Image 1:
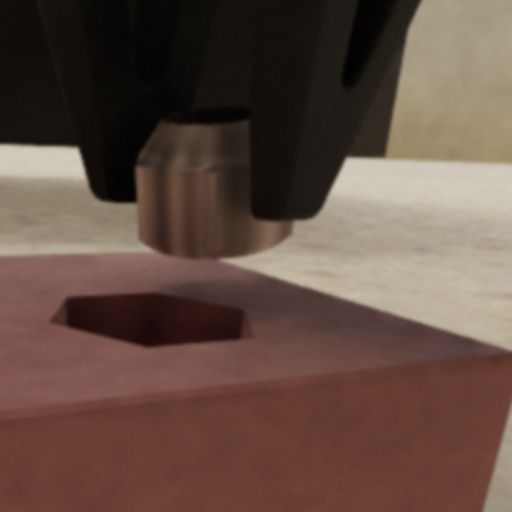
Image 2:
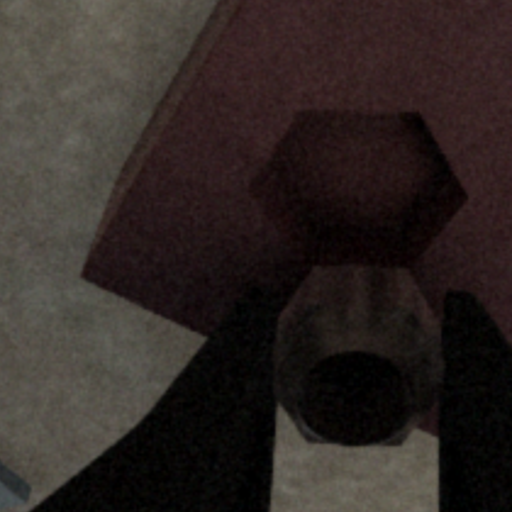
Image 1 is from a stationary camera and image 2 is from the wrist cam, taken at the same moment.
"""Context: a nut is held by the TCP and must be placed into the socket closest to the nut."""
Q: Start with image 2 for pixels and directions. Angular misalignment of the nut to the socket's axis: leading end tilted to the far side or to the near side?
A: Far side
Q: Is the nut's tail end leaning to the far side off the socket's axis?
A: No
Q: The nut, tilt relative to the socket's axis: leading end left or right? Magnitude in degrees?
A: 0.4° right
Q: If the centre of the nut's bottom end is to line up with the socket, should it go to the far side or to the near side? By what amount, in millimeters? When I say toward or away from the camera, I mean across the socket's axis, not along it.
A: 14.9 mm to the near side
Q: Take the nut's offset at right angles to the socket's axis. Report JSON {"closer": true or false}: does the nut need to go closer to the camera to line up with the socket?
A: {"closer": true}
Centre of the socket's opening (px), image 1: (152, 315)
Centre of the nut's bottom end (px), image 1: (212, 235)
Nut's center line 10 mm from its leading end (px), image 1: (213, 160)
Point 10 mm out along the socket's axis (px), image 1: (158, 233)
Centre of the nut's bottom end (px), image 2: (358, 330)
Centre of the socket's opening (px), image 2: (358, 193)
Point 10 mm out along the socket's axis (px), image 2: (357, 243)
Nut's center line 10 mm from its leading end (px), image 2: (356, 373)
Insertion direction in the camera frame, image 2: [0.03, -0.49, 0.87]
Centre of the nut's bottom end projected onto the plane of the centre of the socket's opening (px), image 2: (358, 287)
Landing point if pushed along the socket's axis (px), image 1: (206, 296)
